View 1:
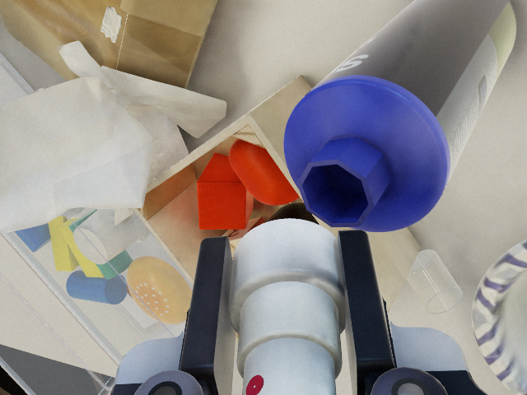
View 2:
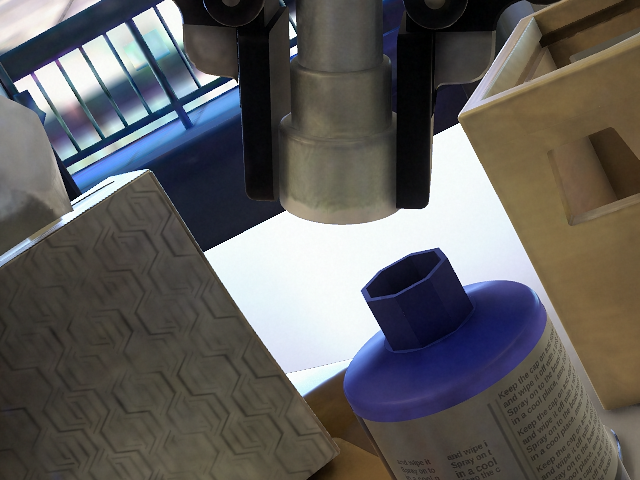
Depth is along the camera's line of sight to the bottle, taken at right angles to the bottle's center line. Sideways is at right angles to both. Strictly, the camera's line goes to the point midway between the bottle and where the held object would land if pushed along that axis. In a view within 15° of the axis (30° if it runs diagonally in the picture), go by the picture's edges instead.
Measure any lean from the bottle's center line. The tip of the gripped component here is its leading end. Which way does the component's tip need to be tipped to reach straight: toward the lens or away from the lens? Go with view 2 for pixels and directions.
Toward the lens, by 11.5°.

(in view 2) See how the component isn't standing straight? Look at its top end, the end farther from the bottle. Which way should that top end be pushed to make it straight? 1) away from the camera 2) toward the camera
1

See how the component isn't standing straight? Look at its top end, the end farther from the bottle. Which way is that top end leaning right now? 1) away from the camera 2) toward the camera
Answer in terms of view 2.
2

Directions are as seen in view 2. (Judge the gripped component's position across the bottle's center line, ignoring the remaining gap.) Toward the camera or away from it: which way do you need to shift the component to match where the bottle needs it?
Away

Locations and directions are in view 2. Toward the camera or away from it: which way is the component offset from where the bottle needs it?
Toward

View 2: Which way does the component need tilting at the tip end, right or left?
Right

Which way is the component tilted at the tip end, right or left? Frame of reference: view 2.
Left

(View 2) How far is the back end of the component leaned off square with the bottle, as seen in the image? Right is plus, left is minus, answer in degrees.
25.8°

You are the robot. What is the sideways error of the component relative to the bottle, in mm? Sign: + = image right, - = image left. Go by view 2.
-4.0 mm

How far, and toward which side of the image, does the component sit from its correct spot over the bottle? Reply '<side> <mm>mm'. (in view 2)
left 4.0mm

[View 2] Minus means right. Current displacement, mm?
4.0 mm
